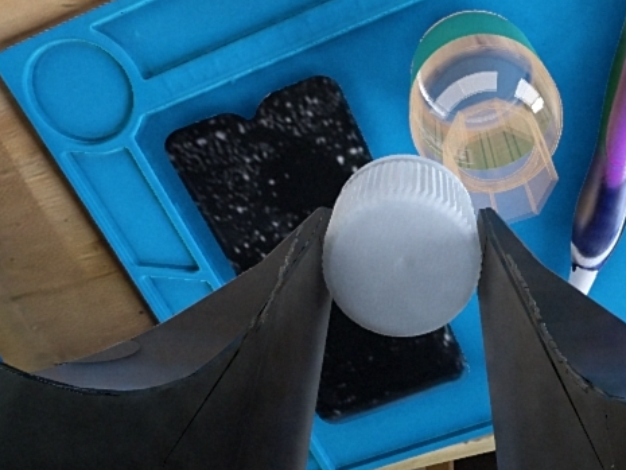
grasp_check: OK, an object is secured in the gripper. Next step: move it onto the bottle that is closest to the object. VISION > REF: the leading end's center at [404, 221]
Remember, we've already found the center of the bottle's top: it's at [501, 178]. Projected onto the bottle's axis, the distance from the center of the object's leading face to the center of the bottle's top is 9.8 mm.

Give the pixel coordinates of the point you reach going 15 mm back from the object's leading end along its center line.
[402, 249]

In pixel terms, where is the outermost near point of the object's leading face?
[396, 154]

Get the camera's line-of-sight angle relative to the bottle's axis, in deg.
26

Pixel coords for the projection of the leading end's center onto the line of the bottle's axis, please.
[506, 196]

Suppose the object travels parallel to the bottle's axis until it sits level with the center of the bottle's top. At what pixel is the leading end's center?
[405, 201]

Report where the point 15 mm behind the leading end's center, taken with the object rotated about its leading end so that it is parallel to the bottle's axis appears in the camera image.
[402, 257]

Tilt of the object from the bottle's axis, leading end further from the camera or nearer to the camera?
Further

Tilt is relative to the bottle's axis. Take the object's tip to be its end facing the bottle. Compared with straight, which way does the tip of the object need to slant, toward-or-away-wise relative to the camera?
Toward the camera

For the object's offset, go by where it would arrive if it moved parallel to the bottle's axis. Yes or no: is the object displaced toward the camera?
No

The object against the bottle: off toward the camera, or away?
away

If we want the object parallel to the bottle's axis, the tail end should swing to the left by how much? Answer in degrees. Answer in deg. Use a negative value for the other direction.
+1
